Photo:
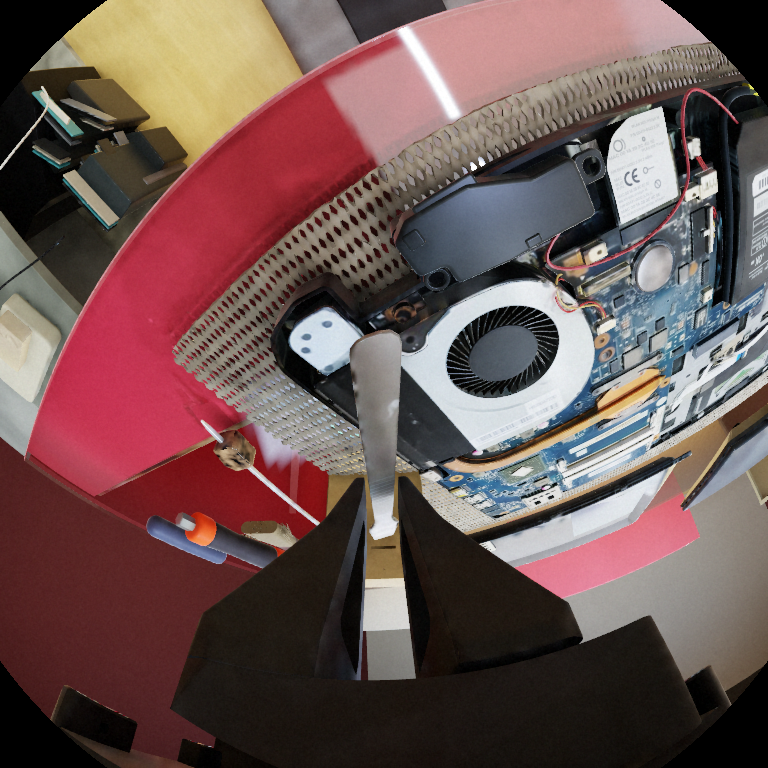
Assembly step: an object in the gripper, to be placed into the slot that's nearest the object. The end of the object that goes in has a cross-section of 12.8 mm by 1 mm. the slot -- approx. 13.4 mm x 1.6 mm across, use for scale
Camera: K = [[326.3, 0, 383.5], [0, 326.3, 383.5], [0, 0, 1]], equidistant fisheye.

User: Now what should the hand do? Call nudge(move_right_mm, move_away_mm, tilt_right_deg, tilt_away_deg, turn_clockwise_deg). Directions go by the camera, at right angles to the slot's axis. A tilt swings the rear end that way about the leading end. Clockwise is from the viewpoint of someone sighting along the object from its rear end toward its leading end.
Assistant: nudge(-0.6, -0.1, 0, 0, 18)
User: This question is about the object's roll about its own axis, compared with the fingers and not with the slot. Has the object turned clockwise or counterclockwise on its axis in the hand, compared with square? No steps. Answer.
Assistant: counterclockwise
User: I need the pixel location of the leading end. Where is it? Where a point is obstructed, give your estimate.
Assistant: (384,536)
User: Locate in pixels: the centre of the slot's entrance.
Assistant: (383,547)
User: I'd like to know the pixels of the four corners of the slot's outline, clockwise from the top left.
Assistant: (371,546), (395,545), (395,548), (371,549)
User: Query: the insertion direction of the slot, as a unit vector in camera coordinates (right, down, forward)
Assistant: [0.01, 0.70, 0.72]
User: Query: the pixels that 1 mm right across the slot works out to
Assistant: 1.8
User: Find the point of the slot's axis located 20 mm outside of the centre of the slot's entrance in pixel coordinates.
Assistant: (382,537)
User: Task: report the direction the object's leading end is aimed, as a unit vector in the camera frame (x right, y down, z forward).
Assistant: [0.02, 0.69, 0.72]
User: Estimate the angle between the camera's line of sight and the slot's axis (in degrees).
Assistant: 15.5
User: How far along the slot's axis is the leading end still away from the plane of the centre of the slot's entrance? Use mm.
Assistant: 19.8 mm
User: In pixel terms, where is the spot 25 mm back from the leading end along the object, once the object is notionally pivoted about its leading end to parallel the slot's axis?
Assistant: (383,519)
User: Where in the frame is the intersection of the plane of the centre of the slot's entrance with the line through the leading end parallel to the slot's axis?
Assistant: (384,547)
